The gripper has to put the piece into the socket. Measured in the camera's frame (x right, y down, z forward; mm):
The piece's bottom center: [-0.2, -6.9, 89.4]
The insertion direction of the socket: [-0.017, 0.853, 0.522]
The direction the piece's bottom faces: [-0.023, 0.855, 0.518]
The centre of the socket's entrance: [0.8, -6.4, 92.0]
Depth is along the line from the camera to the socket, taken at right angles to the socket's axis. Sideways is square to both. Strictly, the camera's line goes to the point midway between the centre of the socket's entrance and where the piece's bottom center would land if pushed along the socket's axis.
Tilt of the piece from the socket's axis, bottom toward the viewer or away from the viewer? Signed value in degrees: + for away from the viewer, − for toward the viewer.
-0.3
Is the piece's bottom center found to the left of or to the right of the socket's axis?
Left
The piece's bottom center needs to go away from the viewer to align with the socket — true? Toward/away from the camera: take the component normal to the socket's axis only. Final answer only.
Yes
